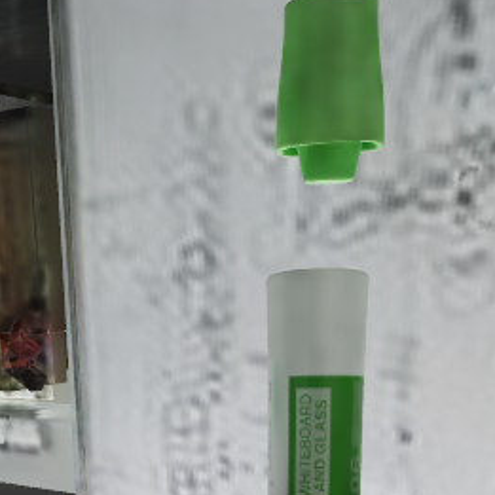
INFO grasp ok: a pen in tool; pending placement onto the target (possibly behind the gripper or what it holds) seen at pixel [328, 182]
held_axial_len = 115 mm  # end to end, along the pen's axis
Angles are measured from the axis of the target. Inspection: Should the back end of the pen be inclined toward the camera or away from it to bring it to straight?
The back end should be inclined 9° away from the camera.
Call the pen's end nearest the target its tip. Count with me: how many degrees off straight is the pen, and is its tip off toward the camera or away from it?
9 degrees, away from the camera.
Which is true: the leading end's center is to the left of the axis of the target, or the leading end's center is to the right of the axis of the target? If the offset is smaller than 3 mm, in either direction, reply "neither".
neither
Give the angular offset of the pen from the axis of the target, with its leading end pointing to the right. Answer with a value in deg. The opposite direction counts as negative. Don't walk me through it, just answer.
0
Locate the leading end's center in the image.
(317, 275)
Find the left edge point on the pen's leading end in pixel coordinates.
(266, 277)
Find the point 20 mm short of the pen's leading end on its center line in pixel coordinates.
(315, 386)
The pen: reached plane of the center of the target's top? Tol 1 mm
No
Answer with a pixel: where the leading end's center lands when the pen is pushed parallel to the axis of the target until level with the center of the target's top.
(318, 182)
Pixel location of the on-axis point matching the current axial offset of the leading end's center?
(327, 274)
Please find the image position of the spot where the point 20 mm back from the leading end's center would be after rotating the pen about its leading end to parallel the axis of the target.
(315, 386)
